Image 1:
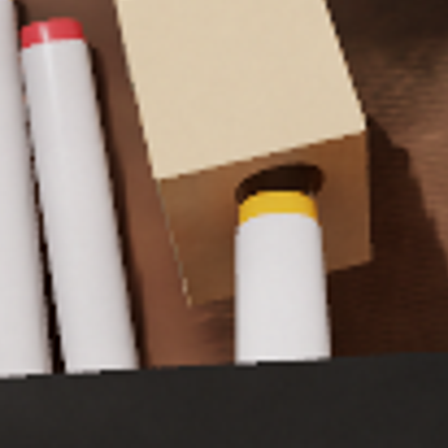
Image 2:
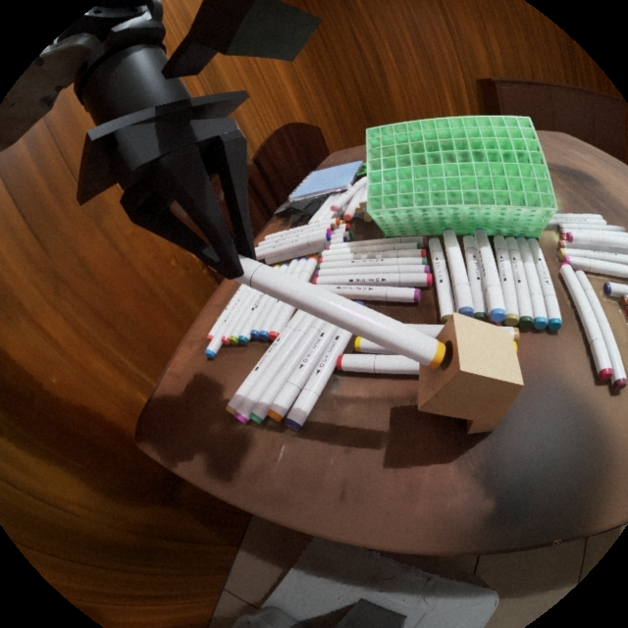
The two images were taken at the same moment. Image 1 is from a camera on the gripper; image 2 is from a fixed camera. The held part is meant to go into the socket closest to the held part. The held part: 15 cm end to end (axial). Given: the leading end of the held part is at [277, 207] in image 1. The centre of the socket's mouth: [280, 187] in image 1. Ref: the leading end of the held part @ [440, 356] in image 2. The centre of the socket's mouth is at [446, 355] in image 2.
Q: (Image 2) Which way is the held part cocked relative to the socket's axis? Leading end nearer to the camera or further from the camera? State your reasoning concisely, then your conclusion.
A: If it were straight, the held part would be seen about 66° from end-on
It's seen about 72° from end-on
Its tail end leans 72 - 66 = 6° further from the camera, so its leading end points nearer to the camera
Answer: nearer
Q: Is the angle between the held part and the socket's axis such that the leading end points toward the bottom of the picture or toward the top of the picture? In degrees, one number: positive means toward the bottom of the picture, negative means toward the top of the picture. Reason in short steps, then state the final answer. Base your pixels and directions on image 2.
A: Leading end at [440, 356]
50 mm back along its center line: [358, 319]
If it were straight, that would be at [354, 333]
The difference has a component of 15.1 px toward the top of the picture
At about 1.89 px/mm, that's 15.1 / 1.89 = 8.0 mm
Its tail end leans asin(8.0 / 50) = 9° that way, so its leading end points toward the bottom of the picture
Answer: 9
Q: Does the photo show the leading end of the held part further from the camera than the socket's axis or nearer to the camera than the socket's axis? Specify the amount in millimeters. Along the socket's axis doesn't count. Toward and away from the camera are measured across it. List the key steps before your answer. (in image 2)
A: Image 2: leading end at [440, 356], socket at [446, 355]
Image 1: leading end at [277, 207], socket at [280, 187]
Let g be the gap along the axis, d the offset away from image 2's camera, and s the offset downward in image 2
s ≈ 1.5 mm
In image 2 it looks 3.2 mm out along the axis: 0.9 g + 0.43 d = 3.2
In image 1 it looks -1.4 mm across the axis (right is positive): -0.7 d + 0.71 s = -1.4
Solving: g = 1.9 mm, d = 3.5 mm
Answer: further, 3.5 mm
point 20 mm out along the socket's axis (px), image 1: [306, 279]
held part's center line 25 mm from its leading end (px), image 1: [282, 328]
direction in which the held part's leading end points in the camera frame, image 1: [-0.09, -0.79, 0.60]
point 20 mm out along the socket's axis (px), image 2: [413, 346]
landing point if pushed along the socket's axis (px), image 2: [443, 357]
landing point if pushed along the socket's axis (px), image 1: [275, 199]
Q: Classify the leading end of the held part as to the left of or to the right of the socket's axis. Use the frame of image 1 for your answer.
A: left
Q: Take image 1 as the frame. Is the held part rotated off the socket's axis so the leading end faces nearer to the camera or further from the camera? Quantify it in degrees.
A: further, 2°
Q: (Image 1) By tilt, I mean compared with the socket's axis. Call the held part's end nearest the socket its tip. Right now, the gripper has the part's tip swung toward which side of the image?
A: Right
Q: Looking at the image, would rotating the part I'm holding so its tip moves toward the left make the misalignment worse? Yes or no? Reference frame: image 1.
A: No
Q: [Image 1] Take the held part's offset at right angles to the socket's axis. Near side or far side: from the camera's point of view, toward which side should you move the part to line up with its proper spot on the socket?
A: Near side
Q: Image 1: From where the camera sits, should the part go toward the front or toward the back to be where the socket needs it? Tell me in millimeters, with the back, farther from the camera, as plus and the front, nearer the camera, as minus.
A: -3.6 mm
